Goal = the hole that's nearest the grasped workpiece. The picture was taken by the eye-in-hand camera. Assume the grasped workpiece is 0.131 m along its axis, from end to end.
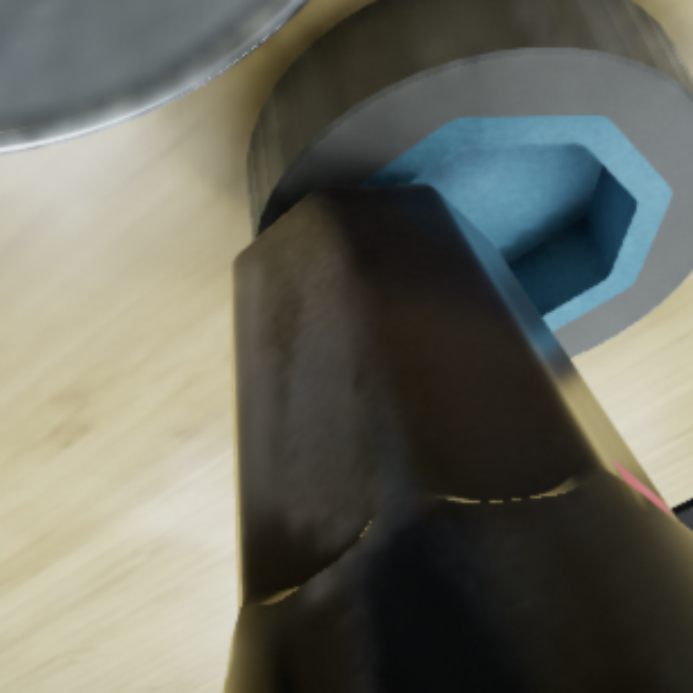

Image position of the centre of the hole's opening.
[496, 246]

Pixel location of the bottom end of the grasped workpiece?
[361, 292]

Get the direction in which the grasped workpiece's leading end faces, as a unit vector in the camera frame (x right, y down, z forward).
[-0.23, -0.62, 0.75]

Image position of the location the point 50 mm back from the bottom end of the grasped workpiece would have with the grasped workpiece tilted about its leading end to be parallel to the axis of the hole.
[404, 527]

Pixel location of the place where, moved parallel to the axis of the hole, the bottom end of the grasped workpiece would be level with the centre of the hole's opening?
[356, 265]

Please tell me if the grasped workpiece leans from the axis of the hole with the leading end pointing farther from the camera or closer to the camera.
Farther

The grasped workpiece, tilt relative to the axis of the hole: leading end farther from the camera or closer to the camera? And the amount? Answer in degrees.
Farther, 9°

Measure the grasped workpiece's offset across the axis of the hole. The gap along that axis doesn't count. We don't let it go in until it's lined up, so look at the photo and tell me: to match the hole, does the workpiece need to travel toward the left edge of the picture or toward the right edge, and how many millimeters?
Toward the right edge, 28 mm

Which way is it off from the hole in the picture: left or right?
Left

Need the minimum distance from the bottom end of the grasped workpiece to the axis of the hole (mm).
28 mm
